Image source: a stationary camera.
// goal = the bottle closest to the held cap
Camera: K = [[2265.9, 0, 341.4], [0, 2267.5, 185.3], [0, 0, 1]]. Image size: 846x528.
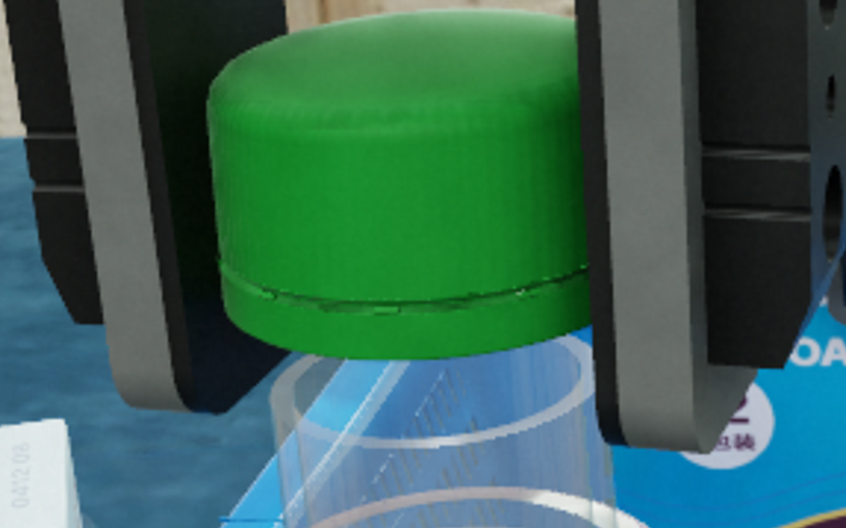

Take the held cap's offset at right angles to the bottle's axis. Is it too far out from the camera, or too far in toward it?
Too far in toward the camera, 2.7 mm.
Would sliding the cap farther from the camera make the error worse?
No
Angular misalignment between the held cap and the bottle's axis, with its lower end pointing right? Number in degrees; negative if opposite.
-0.9
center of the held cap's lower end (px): [435, 282]
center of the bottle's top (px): [434, 379]
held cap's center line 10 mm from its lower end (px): [424, 149]
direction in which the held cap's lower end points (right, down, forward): [0.09, 0.95, 0.29]
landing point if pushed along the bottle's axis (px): [446, 392]
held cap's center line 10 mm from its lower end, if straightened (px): [422, 149]
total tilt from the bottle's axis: 0.9°
